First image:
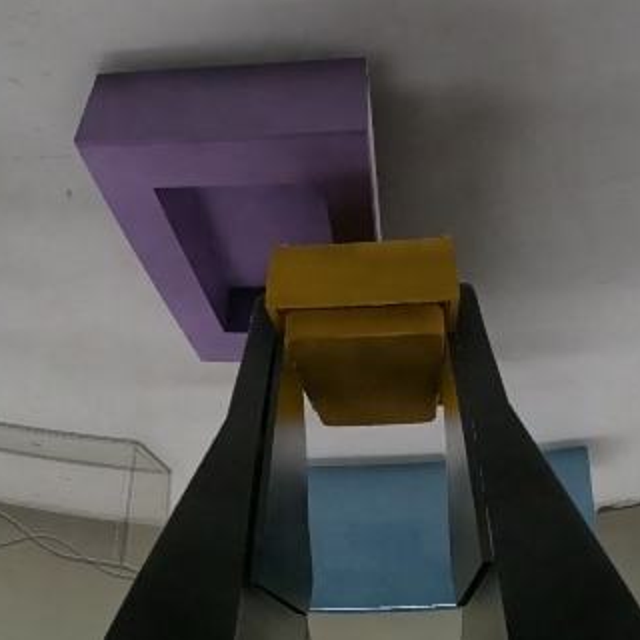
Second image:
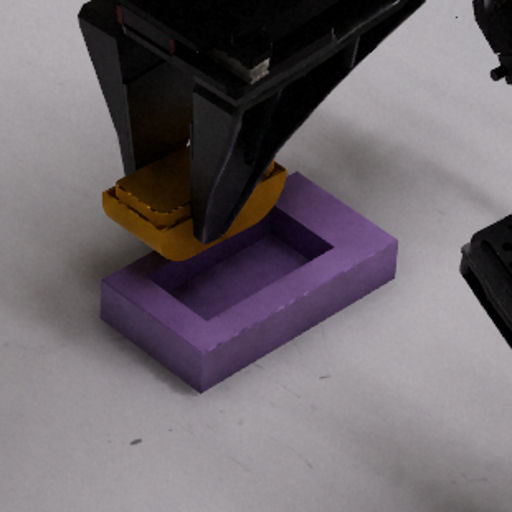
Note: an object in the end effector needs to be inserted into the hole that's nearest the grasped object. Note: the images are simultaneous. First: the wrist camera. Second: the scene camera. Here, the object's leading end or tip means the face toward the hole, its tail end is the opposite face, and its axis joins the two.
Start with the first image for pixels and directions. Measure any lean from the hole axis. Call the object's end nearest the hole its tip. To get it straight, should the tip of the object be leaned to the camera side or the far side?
Lean it 2.9° to the far side.

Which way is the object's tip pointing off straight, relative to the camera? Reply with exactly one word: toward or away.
toward

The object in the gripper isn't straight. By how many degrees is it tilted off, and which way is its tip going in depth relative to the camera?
2.9°, tip toward the camera

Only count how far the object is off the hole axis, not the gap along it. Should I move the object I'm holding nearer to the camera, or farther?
I should move it farther.

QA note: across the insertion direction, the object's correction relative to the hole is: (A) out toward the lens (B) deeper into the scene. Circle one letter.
B

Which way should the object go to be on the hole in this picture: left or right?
left

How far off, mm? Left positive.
-23.4 mm

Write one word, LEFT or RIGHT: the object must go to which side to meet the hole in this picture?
LEFT
